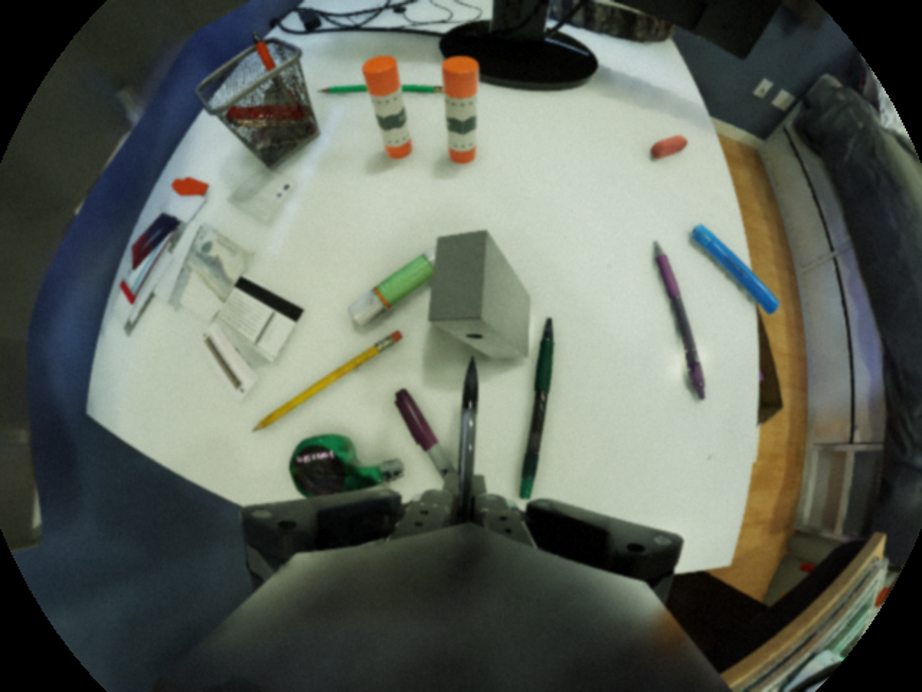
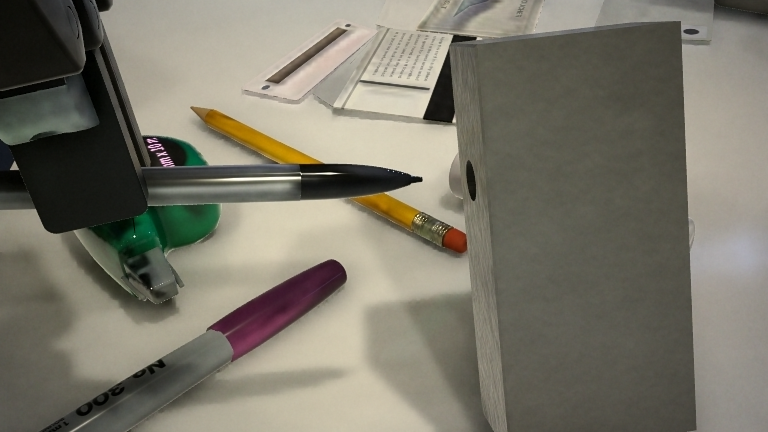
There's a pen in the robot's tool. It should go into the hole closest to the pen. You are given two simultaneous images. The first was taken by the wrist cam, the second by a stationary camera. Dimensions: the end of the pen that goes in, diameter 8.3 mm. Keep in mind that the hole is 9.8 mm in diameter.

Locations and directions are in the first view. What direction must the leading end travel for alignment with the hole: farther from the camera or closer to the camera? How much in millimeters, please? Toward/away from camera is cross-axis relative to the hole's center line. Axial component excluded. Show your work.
The first view: leading end at (472, 356), hole at (474, 336)
The second view: leading end at (422, 179), hole at (471, 180)
Let g be the gap along the axis, d the offset away from the first view's camera, and s the offset to the right in the first view
s ≈ -0.3 mm
In the first view it looks 10.8 mm out along the axis: 0.97 g + 0.23 d = 10.8
In the second view it looks -1.8 mm across the axis (down is positive): 0.84 d + 0.55 s = -1.8
Solving: g = 11.6 mm, d = -1.9 mm
Answer: 1.9 mm farther
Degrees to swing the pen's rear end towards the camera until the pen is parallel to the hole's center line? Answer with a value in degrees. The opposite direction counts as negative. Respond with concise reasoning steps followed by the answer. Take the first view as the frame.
If it were straight, the pen would be seen about 80° from end-on
It's seen about 73° from end-on
Its rear end leans 80 - 73 = 7° closer to the camera, so its leading end points farther from the camera
Answer: -7
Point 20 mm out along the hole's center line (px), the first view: (472, 372)
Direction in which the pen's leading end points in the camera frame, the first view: [0.07, -0.94, 0.33]
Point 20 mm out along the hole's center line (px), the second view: (386, 191)
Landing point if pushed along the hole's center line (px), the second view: (470, 173)
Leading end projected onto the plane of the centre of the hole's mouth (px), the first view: (474, 335)
